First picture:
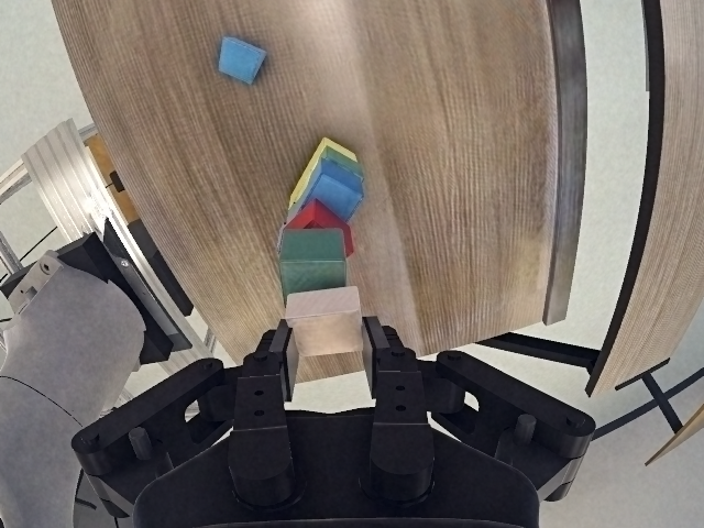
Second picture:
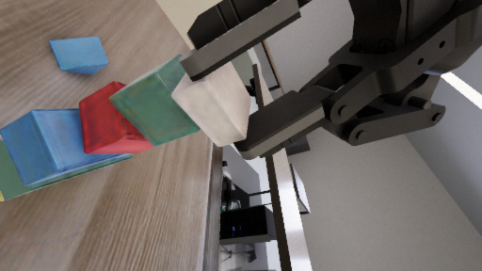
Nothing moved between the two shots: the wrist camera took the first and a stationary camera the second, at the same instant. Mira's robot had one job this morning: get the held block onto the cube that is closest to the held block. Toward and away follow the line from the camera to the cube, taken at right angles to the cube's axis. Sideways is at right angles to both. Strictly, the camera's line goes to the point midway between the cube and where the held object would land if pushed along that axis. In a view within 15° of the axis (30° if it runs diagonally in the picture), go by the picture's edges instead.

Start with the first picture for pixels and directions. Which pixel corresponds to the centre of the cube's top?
(313, 286)
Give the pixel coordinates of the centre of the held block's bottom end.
(327, 310)
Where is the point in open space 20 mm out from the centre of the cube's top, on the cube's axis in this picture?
(313, 316)
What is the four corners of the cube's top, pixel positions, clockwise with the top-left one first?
(277, 261), (346, 259), (346, 309), (284, 311)
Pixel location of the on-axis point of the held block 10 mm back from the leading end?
(327, 327)
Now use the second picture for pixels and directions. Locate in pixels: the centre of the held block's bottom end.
(205, 103)
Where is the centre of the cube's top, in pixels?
(190, 90)
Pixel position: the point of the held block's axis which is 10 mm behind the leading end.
(224, 96)
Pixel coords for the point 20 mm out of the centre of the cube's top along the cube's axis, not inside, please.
(226, 73)
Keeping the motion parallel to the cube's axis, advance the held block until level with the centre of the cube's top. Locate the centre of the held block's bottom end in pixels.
(192, 109)
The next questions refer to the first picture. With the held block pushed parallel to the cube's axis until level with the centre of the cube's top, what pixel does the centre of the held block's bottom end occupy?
(326, 299)
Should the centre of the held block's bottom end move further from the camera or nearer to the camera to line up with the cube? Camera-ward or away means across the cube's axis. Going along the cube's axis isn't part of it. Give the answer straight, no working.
Nearer
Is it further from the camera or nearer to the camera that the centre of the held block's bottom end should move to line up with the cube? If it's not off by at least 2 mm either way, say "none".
Nearer
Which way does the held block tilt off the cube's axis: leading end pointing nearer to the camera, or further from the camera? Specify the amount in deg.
Nearer, 6°
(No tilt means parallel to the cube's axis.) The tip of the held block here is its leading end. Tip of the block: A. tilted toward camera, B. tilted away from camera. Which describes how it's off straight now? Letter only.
A
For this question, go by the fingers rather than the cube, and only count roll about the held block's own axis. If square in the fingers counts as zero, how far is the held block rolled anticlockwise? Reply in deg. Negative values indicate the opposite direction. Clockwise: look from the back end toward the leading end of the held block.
8
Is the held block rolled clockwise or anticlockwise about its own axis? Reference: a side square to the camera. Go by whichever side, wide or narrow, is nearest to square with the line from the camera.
Anticlockwise
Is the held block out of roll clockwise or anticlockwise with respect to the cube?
Anticlockwise
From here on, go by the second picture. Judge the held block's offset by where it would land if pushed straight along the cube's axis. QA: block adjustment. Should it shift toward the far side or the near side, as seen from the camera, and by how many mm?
Far side, 6 mm
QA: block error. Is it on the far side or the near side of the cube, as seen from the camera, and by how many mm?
Near side, 6 mm
